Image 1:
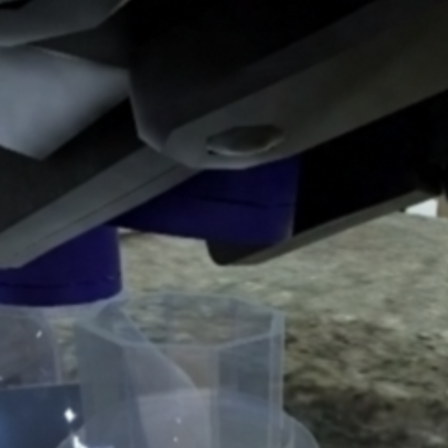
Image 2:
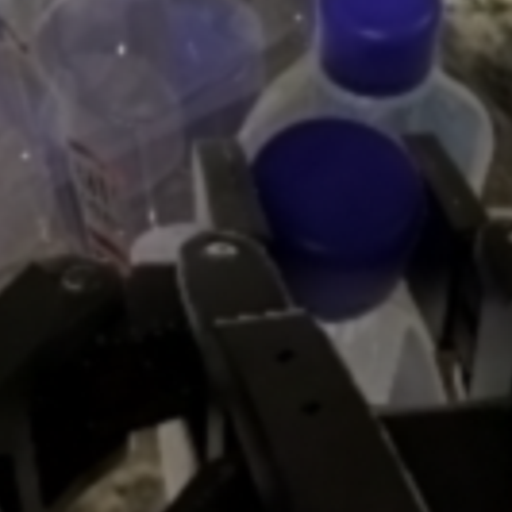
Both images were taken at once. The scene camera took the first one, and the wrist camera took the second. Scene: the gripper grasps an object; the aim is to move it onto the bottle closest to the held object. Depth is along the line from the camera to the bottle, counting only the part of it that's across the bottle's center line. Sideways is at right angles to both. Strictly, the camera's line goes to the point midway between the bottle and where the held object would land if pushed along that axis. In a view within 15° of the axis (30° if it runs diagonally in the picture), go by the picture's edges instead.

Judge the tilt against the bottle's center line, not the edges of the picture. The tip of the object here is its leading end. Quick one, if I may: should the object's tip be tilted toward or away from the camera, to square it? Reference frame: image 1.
Away
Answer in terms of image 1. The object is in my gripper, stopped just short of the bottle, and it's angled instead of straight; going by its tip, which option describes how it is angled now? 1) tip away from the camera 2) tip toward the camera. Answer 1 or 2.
2
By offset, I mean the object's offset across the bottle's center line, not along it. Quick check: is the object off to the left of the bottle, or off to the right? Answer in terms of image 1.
It's off to the left.
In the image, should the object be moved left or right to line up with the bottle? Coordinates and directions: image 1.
Right
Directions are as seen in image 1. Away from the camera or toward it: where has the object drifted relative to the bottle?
Away from it
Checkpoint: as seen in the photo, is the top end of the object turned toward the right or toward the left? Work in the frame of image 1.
right
